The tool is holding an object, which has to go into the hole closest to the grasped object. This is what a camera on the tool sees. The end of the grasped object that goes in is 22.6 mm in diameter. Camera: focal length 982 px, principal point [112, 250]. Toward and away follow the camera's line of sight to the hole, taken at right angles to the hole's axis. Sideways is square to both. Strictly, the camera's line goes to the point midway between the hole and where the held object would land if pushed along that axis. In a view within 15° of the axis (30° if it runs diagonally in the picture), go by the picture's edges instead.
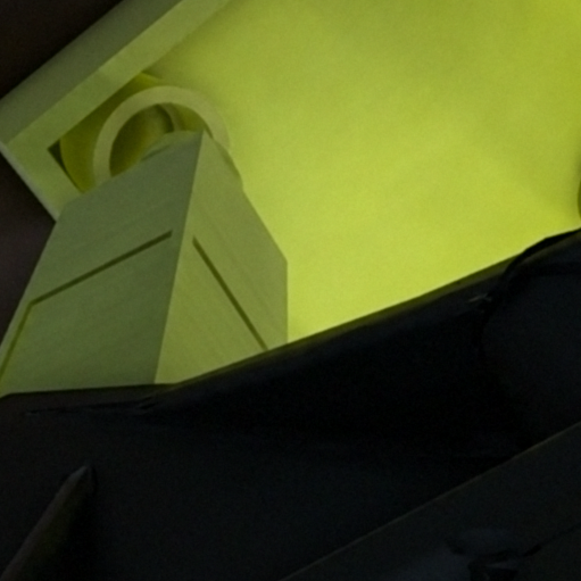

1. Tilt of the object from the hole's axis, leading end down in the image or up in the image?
up
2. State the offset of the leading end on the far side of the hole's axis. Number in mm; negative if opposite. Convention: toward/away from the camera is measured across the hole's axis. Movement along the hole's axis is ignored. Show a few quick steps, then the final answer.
Leading end at [186, 175], hole at [163, 159]
Gap along the axis ≈ 12.5 mm
Pushed straight in, it lands at [163, 163]
Its miss has a component of 2.1 px away from the camera
Scale that way ≈ 4.17 px/mm
Offset = 2.1 / 4.17 = 0.5 mm
=> 0.5
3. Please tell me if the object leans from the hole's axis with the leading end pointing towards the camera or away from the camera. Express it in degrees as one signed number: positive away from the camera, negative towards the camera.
19
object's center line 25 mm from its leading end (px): [174, 230]
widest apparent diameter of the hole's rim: 115 px
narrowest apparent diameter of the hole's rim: 102 px
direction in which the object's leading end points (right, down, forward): [0.15, -0.47, 0.87]
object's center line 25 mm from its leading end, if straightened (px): [240, 205]
